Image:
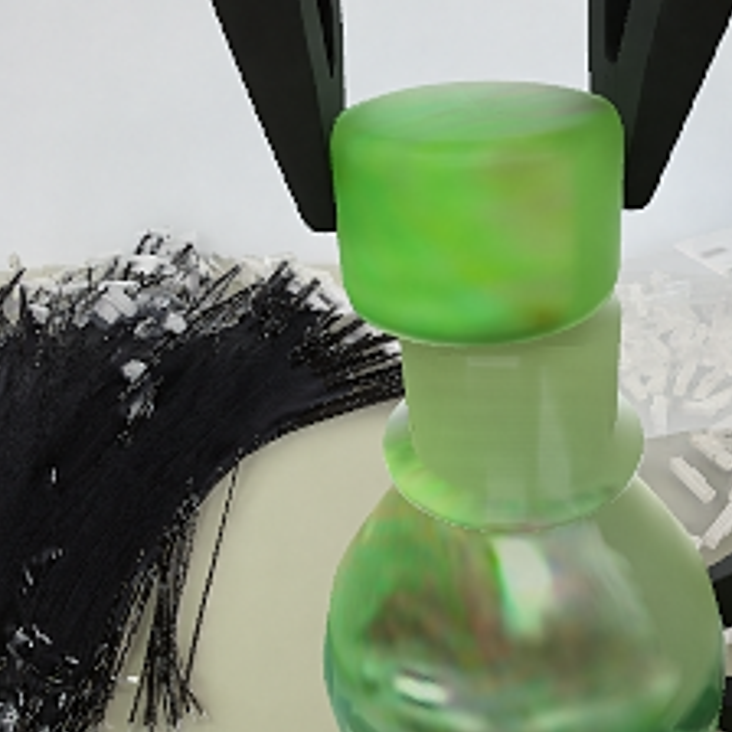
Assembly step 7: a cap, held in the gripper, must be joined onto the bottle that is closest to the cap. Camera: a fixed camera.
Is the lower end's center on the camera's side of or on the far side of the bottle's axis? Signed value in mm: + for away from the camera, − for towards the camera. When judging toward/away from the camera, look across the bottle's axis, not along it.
3

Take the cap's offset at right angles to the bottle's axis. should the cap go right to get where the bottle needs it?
yes

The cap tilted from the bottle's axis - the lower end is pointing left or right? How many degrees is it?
right, 1.0°
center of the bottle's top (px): (509, 305)
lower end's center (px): (481, 276)
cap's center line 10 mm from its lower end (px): (478, 190)
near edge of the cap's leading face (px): (480, 348)
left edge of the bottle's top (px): (395, 309)
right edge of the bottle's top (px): (622, 303)
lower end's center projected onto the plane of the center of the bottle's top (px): (481, 291)
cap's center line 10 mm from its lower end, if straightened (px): (480, 190)
